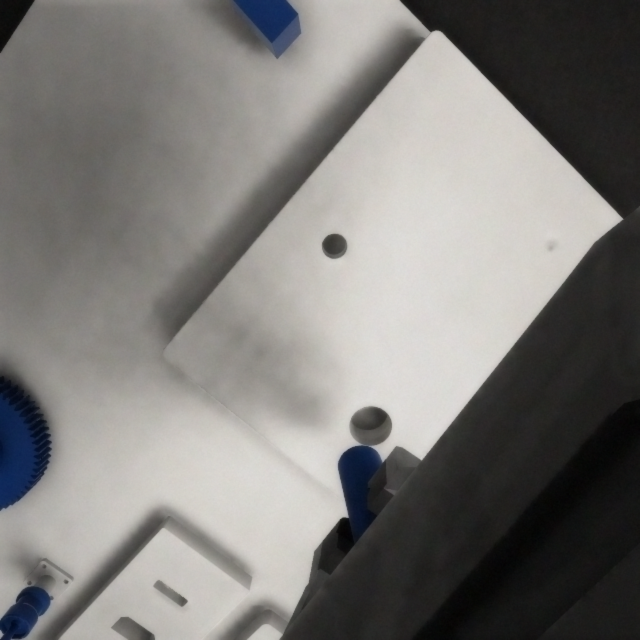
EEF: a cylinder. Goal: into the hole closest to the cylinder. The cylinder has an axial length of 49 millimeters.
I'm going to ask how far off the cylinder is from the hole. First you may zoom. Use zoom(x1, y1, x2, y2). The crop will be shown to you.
zoom(280, 410, 440, 570)
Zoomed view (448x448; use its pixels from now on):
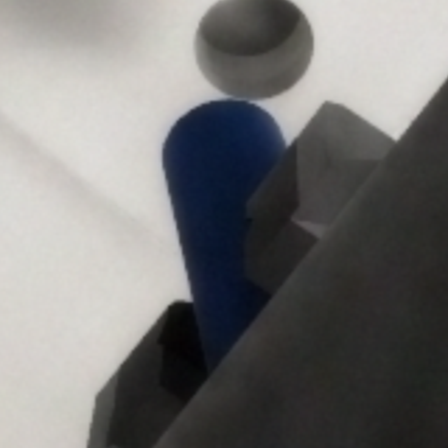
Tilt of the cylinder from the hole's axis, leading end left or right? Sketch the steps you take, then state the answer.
Leading end at (222, 150)
20 mm back along its center line: (253, 254)
If it were straight, that would be at (233, 243)
The difference has a component of 18.0 px right
At about 8.82 px/mm, that's 18.0 / 8.82 = 2.0 mm
Its rear end leans asin(2.0 / 20) = 6° that way, so its leading end points left
Answer: left
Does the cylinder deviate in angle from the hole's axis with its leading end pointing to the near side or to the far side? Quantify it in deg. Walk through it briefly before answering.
Leading end at (222, 150)
20 mm back along its center line: (253, 254)
If it were straight, that would be at (233, 243)
The difference has a component of 15.4 px to the far side
At about 7.81 px/mm, that's 15.4 / 7.81 = 2.0 mm
Its rear end leans asin(2.0 / 20) = 6° that way, so its leading end points to the near side
Answer: near side, 6°
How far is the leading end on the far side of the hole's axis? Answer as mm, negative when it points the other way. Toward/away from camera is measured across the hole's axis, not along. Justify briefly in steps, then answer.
Leading end at (222, 150), hole at (253, 45)
Gap along the axis ≈ 21.0 mm
Pushed straight in, it lands at (213, 73)
Its miss has a component of 22.4 px to the far side
Scale that way ≈ 6.46 px/mm
Offset = 22.4 / 6.46 = 3.5 mm
Answer: 3.5
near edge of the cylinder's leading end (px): (214, 97)
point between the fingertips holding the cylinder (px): (271, 274)
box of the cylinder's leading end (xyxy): [161, 96, 283, 203]
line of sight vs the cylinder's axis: 36°
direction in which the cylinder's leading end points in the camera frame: [-0.10, -0.31, 0.94]
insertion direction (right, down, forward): [0.02, -0.24, 0.97]
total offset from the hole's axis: 7.1 mm
